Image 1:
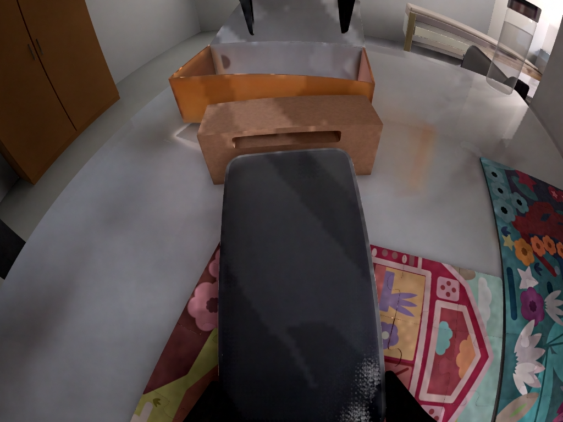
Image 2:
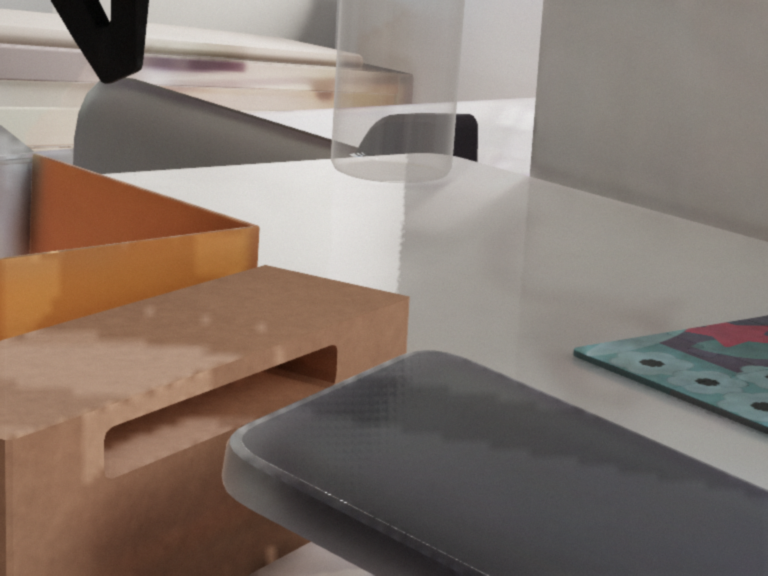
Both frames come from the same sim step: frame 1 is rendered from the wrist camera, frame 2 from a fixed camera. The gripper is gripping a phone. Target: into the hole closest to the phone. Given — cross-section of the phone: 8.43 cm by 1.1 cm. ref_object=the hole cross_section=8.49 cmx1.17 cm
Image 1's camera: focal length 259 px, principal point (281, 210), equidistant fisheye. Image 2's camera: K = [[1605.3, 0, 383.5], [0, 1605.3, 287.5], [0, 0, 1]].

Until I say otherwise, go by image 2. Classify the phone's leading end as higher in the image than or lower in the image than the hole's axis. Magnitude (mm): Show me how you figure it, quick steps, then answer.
Leading end at (323, 405), hole at (231, 406)
Gap along the axis ≈ 26.1 mm
Pushed straight in, it lands at (230, 380)
Its miss has a component of 25.1 px toward the top of the picture
Scale that way ≈ 4.36 px/mm
Offset = 25.1 / 4.36 = 5.8 mm
Answer: higher, 5.8 mm
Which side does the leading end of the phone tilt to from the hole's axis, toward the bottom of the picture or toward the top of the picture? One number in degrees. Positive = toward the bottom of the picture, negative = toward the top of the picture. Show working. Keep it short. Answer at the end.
Leading end at (323, 405)
50 mm back along its center line: (514, 496)
If it were straight, that would be at (521, 458)
The difference has a component of 38.8 px toward the bottom of the picture
At about 4.88 px/mm, that's 38.8 / 4.88 = 8.0 mm
Its back end leans asin(8.0 / 50) = 9° that way, so its leading end points toward the top of the picture
Answer: -9
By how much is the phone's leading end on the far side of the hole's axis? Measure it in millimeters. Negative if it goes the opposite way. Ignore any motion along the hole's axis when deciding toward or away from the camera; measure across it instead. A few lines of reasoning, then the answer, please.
Image 2: leading end at (323, 405), hole at (231, 406)
Image 1: leading end at (287, 154), hole at (286, 138)
Let g be the gap along the axis, d the offset away from image 2's camera, and s the offset downward in image 2
s ≈ -5.8 mm
In image 2 it looks 19.4 mm out along the axis: 0.81 g + 0.58 d + 0.01 s = 19.4
In image 1 it looks -0.2 mm across the axis (right is positive): 0.91 d - 0.42 s = -0.2
Solving: g = 26.1 mm, d = -2.9 mm
Answer: -2.9
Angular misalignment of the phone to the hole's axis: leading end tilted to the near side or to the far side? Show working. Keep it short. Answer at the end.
If it were straight, the phone would be seen about 57° from end-on
It's seen about 61° from end-on
Its back end leans 61 - 57 = 4° to the far side, so its leading end points to the near side
Answer: near side
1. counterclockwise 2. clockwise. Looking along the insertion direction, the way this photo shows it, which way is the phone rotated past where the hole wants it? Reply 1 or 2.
1
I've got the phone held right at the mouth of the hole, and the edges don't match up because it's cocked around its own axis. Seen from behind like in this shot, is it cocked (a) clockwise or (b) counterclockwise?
b
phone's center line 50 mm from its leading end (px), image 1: (292, 220)
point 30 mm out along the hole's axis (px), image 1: (289, 164)
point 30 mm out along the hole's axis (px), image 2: (337, 436)
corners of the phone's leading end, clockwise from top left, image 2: (222, 430), (414, 345), (407, 383), (215, 474)
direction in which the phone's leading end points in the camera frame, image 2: [-0.81, -0.34, 0.48]
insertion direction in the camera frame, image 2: [-0.83, -0.18, 0.52]
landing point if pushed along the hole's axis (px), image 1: (286, 132)
